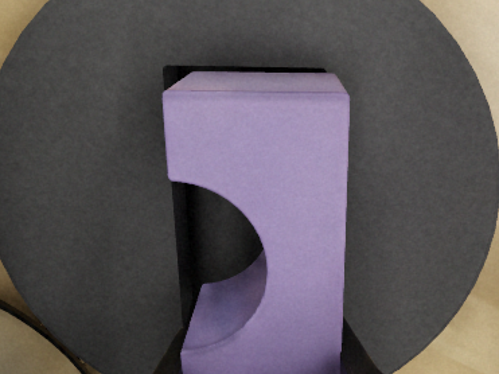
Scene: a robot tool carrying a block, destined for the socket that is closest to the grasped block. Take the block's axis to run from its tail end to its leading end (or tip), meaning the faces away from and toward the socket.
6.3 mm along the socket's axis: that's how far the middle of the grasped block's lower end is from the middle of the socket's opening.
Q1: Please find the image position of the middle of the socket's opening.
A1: (248, 214)

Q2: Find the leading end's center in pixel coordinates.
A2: (266, 217)

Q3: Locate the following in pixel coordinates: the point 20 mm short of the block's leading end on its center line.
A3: (263, 243)

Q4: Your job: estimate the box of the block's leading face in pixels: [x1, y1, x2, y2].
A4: [189, 70, 337, 341]

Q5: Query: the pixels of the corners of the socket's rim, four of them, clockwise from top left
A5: (162, 64), (326, 68), (318, 335), (183, 336)

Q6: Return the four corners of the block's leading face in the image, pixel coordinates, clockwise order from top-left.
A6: (189, 70), (337, 73), (330, 340), (204, 341)

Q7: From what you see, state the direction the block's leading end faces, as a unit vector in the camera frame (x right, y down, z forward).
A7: [-0.05, -0.36, 0.93]

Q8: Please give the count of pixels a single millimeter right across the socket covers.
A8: 3.6

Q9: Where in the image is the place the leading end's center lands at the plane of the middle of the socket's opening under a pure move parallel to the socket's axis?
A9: (266, 208)

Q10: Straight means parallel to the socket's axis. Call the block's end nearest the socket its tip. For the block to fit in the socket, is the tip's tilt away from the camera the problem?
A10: Yes

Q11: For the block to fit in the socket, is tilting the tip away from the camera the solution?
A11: No

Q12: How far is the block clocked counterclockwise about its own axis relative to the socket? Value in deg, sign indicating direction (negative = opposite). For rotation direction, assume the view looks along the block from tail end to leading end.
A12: 0

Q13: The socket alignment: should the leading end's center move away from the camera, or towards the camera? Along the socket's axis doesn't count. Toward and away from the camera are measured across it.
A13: away

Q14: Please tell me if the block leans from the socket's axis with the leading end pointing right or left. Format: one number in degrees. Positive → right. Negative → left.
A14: 1
